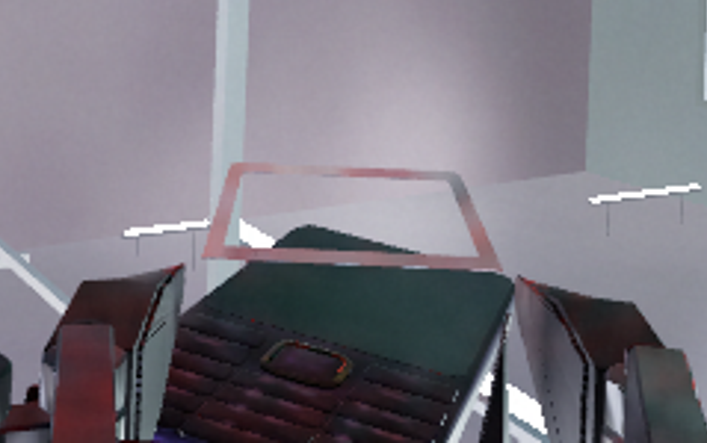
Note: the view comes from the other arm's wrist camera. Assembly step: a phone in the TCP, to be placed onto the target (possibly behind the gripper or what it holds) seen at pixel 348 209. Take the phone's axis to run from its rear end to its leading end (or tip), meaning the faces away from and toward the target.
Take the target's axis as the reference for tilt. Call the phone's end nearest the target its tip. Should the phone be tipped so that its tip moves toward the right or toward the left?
Its tip should move toward the left.
